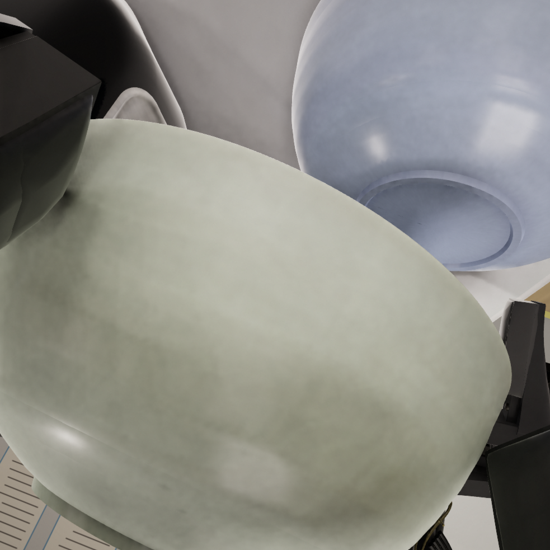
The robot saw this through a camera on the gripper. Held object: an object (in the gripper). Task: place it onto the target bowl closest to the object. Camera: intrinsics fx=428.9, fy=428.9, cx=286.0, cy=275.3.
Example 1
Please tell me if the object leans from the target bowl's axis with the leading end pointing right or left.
Right
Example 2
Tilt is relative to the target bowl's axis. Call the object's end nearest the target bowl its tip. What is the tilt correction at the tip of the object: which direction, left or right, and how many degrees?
Left, 4.9°
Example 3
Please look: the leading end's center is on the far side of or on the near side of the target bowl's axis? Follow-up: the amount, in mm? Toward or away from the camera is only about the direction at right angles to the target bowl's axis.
11 mm to the near side
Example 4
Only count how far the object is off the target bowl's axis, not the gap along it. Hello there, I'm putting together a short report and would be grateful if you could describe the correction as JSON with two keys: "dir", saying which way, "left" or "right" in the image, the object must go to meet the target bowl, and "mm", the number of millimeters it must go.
{"dir": "right", "mm": 44}
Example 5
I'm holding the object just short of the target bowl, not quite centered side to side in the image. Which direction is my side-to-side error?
Leftward.
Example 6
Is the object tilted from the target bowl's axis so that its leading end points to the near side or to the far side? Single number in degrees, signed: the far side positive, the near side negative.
4.9
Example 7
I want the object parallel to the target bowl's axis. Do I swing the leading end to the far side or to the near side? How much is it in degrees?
4.9 degrees to the near side
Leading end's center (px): (253, 316)
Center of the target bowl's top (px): (432, 230)
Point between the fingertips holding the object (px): (338, 305)
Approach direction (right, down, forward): [0.32, -0.86, 0.39]
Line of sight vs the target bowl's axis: 56.1 degrees
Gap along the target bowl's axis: 51 mm
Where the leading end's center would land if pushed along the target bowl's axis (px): (307, 177)
